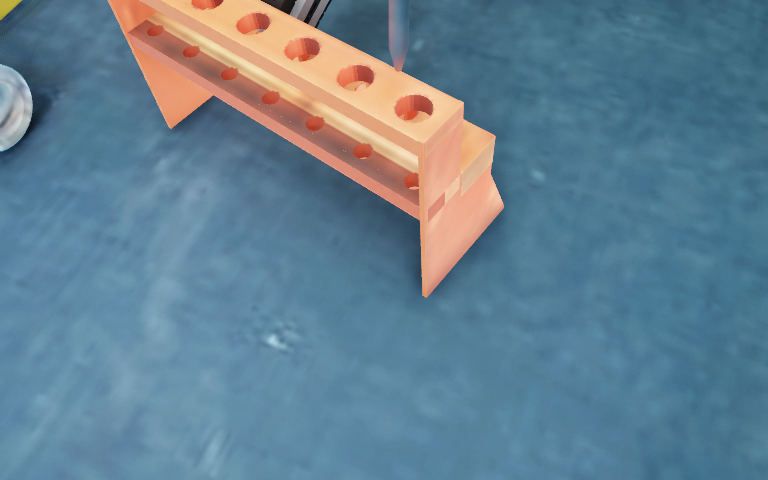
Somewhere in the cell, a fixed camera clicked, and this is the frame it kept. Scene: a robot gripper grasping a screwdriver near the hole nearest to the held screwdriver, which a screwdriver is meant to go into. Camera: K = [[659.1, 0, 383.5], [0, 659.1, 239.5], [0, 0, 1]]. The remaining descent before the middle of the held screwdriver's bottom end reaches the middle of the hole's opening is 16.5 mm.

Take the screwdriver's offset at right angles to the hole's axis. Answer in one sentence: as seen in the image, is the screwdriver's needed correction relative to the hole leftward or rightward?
Its needed correction is rightward.
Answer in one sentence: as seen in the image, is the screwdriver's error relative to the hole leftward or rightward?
Its error is leftward.
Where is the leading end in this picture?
(398, 69)
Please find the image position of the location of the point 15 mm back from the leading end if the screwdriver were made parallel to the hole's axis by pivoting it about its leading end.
(395, 29)
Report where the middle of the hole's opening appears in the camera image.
(414, 107)
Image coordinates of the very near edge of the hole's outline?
(414, 121)
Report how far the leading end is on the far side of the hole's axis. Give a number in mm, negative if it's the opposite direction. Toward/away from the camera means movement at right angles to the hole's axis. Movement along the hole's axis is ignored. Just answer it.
0
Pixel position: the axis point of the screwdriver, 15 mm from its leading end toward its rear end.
(398, 30)
